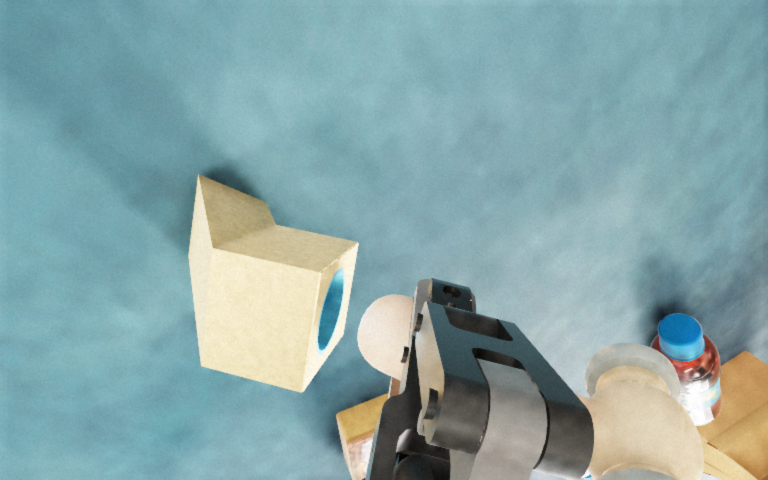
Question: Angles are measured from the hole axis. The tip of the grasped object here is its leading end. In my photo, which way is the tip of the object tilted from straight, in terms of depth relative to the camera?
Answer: Away from the camera

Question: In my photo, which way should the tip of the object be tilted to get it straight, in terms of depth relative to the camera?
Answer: Toward the camera

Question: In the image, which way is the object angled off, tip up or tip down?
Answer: Tip up

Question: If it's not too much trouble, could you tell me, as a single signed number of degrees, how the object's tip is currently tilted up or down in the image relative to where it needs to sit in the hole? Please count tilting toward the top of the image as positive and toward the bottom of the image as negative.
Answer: +10.4°

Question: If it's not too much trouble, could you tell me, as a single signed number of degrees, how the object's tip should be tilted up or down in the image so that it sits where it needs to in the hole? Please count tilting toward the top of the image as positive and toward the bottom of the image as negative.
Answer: -10.4°
